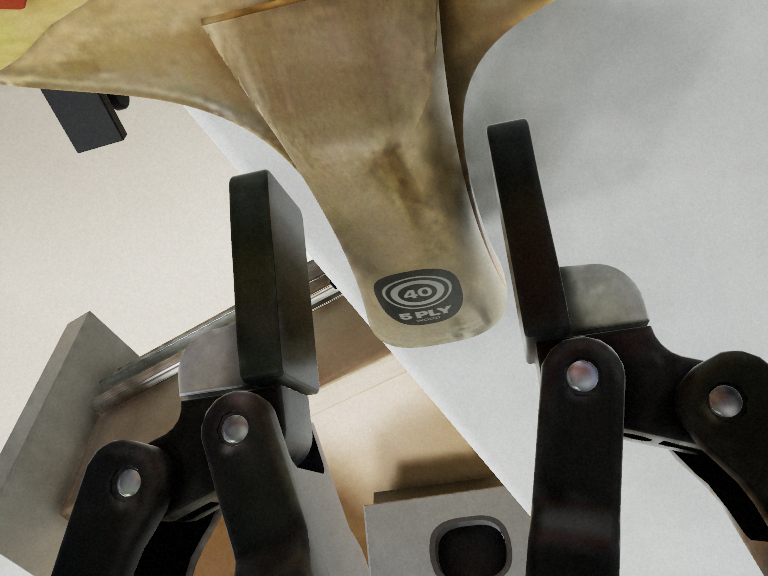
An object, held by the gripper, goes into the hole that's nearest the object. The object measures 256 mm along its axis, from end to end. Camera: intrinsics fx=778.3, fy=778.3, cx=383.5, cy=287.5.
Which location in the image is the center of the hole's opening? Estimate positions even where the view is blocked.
(470, 550)
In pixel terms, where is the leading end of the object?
(435, 296)
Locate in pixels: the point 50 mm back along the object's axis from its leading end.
(401, 188)
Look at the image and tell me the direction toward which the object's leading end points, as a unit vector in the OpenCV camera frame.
[0.18, 0.39, 0.90]
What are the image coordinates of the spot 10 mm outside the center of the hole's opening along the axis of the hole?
(469, 548)
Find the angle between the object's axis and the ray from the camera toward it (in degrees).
23.8 degrees
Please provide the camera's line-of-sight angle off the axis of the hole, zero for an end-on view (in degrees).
7.4 degrees
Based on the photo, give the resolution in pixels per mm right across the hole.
1.8
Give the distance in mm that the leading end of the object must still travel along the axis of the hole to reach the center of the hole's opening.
Hard to tell from nearly end-on: probably 249 to 296 mm. A side view would settle it.
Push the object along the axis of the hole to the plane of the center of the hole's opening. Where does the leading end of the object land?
(491, 503)
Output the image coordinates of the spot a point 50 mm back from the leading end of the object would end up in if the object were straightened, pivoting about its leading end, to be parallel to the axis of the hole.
(404, 182)
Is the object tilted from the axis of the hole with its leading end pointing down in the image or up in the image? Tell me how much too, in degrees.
Up, 1.4 degrees
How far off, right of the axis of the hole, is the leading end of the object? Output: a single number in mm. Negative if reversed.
13
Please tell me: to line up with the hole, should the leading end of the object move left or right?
Left
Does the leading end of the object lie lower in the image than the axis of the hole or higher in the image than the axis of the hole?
Higher
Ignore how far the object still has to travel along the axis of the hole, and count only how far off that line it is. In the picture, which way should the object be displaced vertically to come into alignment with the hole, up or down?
Down
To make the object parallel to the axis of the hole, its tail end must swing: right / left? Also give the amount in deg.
Right, 0.6 degrees
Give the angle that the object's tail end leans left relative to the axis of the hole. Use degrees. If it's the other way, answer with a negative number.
0.6
